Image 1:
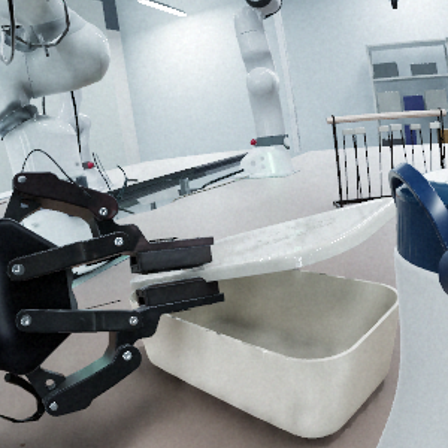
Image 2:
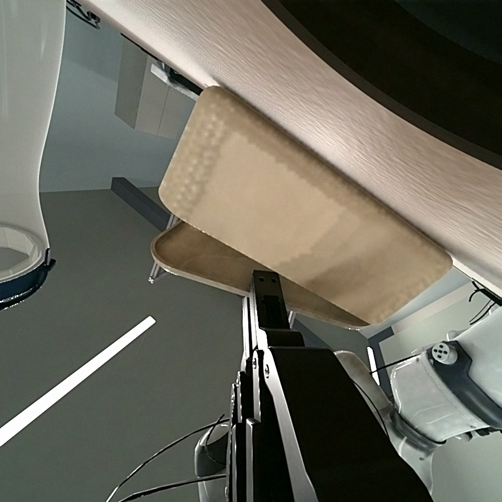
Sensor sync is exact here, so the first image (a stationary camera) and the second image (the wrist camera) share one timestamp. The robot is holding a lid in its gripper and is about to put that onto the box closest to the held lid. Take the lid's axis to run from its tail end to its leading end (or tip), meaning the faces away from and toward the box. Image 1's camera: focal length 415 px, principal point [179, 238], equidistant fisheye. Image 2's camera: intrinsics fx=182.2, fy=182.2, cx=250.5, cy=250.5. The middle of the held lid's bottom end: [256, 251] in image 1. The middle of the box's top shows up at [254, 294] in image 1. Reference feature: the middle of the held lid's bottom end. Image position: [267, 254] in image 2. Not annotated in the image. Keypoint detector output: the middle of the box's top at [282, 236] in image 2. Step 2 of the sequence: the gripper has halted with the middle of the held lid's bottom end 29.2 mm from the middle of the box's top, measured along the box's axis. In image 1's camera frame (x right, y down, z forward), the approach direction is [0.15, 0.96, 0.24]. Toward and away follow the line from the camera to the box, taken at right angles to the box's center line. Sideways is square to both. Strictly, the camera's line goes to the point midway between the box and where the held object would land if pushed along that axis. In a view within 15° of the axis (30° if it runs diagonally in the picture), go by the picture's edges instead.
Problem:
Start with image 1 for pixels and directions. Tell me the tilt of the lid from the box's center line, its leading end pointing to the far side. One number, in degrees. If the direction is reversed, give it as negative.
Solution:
-8

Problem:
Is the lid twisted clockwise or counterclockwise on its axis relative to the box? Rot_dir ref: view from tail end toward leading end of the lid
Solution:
Counterclockwise

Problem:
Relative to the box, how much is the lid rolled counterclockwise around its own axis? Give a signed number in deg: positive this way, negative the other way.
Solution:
+3

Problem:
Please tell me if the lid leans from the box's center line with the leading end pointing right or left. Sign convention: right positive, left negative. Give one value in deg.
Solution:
+12

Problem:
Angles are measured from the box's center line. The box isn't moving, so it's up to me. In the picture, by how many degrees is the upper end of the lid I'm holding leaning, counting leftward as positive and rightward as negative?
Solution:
12°

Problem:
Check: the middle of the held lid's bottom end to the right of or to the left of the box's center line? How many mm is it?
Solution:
4.6 mm right

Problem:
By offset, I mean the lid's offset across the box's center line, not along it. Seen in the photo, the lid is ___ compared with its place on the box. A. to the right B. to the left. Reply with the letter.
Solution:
A

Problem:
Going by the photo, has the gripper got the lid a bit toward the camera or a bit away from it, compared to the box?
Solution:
A bit away from the camera, 8.6 mm.

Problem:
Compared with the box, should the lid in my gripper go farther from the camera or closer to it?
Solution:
It should go closer to the camera.
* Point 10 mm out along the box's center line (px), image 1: [252, 281]
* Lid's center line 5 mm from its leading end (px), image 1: [253, 244]
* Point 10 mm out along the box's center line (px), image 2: [276, 244]
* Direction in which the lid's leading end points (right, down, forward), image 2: [0.28, -0.82, -0.50]
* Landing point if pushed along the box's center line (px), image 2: [284, 233]
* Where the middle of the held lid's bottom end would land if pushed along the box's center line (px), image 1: [259, 289]
